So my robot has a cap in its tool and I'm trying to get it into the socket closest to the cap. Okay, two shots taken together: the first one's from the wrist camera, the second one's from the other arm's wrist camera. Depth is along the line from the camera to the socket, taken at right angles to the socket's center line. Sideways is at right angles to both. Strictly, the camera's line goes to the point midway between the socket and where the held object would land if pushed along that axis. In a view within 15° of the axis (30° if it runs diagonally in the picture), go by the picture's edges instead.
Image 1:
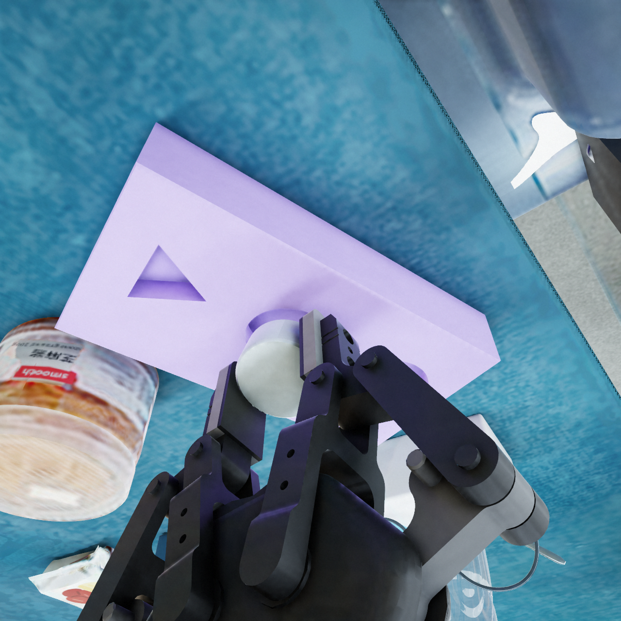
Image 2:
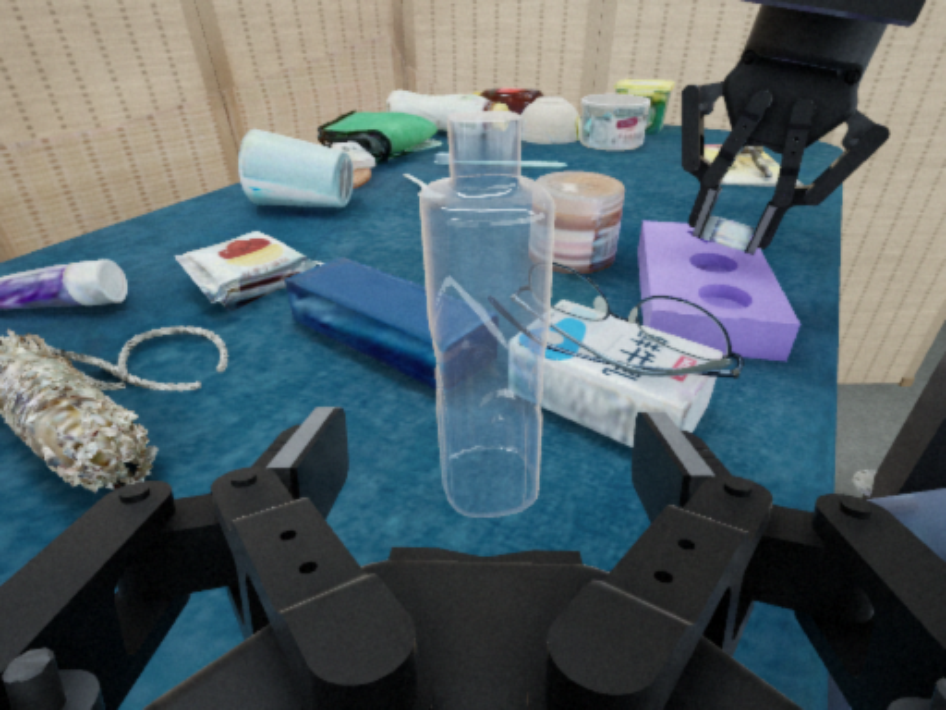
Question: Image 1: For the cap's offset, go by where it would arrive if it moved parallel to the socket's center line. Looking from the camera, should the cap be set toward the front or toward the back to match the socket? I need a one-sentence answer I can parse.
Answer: It should be set toward the back.
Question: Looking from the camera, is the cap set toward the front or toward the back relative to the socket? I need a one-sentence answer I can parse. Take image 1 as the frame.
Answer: It is set toward the front.
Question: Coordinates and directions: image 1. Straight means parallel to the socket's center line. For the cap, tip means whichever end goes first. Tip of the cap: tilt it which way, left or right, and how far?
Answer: 9° to the left
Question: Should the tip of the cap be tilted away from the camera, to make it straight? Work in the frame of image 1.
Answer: No
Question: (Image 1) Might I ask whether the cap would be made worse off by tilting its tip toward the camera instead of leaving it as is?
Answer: No
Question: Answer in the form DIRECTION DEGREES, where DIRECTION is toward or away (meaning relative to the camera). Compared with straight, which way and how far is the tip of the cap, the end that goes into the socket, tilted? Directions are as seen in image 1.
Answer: away 21
